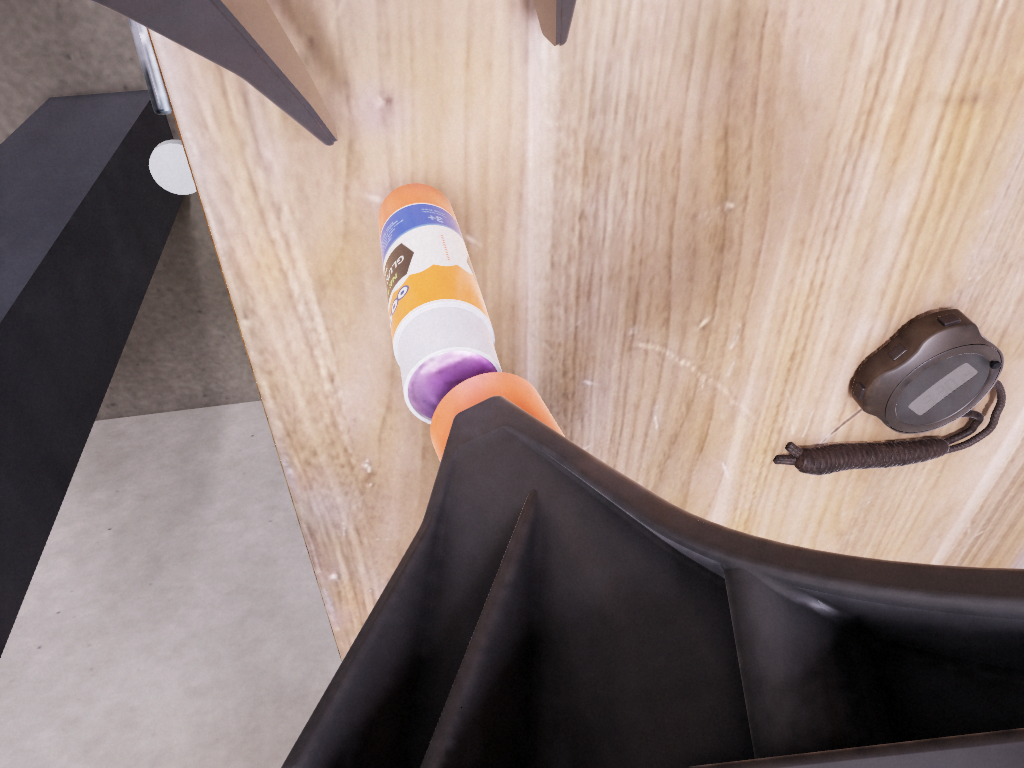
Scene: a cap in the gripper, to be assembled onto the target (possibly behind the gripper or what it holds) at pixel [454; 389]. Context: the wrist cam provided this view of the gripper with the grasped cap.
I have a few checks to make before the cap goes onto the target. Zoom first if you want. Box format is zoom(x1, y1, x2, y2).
zoom(330, 280, 580, 530)
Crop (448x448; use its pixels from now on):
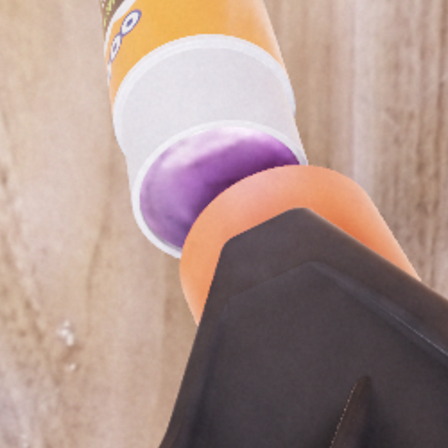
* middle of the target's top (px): [223, 196]
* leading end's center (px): [282, 254]
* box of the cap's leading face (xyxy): [179, 164, 380, 338]
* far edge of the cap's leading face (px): [301, 331]
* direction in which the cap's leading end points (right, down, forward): [-0.31, -0.51, 0.80]
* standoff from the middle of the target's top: 11.9 mm
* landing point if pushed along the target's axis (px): [267, 198]
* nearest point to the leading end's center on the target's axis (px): [236, 253]
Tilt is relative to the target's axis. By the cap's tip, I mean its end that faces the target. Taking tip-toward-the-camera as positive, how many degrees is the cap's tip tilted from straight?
-5 degrees
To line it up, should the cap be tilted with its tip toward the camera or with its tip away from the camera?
Tilt it 5° with its tip toward the camera.
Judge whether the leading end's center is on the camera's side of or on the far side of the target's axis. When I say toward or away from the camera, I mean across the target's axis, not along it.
far side
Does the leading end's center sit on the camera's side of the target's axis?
no
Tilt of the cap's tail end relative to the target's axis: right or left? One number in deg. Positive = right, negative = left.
7
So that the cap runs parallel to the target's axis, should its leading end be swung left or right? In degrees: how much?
7° right
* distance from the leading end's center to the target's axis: 6.1 mm
